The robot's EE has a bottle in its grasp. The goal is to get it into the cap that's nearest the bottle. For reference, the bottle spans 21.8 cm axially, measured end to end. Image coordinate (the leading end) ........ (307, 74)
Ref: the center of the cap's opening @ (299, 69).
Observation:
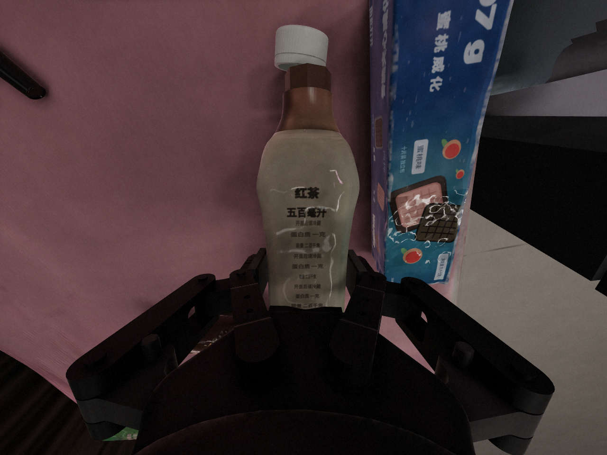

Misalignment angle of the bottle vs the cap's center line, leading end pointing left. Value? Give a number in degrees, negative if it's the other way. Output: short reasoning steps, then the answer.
Leading end at (307, 74)
50 mm back along its center line: (307, 168)
If it were straight, that would be at (299, 166)
The difference has a component of 7.3 px right
At about 1.54 px/mm, that's 7.3 / 1.54 = 4.7 mm
Its rear end leans asin(4.7 / 50) = 5° that way, so its leading end points left
Answer: 5
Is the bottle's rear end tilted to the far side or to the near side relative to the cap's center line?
near side
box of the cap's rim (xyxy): [277, 63, 321, 74]
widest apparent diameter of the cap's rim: 44 px
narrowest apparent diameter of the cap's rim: 9 px
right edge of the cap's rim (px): (321, 72)
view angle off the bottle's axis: 69°
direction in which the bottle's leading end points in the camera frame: [0.00, -0.96, -0.28]
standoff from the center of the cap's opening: 4.5 mm
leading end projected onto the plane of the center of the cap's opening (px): (308, 64)
